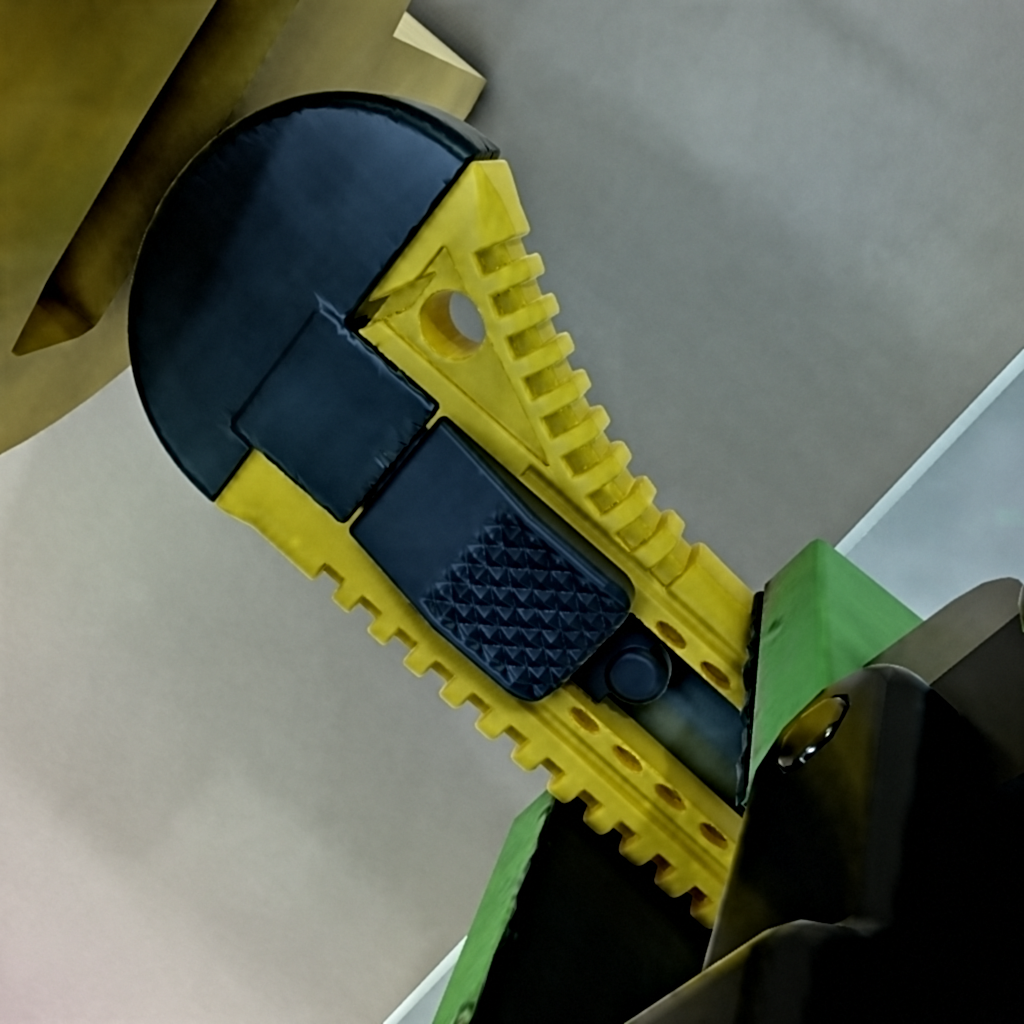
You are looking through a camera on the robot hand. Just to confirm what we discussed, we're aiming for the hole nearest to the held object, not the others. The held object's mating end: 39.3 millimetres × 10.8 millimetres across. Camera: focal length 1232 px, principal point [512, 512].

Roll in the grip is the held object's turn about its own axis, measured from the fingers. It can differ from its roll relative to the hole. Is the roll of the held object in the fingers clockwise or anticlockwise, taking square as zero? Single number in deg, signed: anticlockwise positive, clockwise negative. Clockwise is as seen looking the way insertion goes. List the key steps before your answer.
Across its leading end, its midline runs from [140, 260] to [238, 112]
Square in the fingers, that would run from [139, 260] to [238, 112]
So it's rolled about 1° anticlockwise
=> 1
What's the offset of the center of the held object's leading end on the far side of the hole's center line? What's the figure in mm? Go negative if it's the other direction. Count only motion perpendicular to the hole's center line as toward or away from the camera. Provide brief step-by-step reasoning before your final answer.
Leading end at [188, 188], hole at [172, 143]
Gap along the axis ≈ 0.2 mm
Pushed straight in, it lands at [186, 186]
Its miss has a component of 38.1 px further from the camera
Scale that way ≈ 4.38 px/mm
Offset = 38.1 / 4.38 = 8.7 mm
=> 8.7
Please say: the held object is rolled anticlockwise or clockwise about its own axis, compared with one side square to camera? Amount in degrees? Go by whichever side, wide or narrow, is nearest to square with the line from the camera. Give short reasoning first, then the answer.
Across its leading end, its midline runs from [140, 260] to [238, 112]
Square to the camera, that would run from [126, 258] to [249, 117]
So it's rolled about 20° anticlockwise
=> Anticlockwise, 20 degrees
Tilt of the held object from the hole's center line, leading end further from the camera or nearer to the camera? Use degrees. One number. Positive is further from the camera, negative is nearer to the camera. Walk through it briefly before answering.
If it were straight, the held object would be seen about 71° from end-on
It's seen about 70° from end-on
Its rear end leans 71 - 70 = 1° nearer to the camera, so its leading end points further from the camera
=> 1
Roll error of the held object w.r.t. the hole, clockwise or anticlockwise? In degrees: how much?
Clockwise, 1 degree
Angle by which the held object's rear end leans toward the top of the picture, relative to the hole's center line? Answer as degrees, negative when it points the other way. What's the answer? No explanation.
-1
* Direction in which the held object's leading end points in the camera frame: [-0.75, -0.66, 0.00]
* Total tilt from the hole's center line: 2 degrees
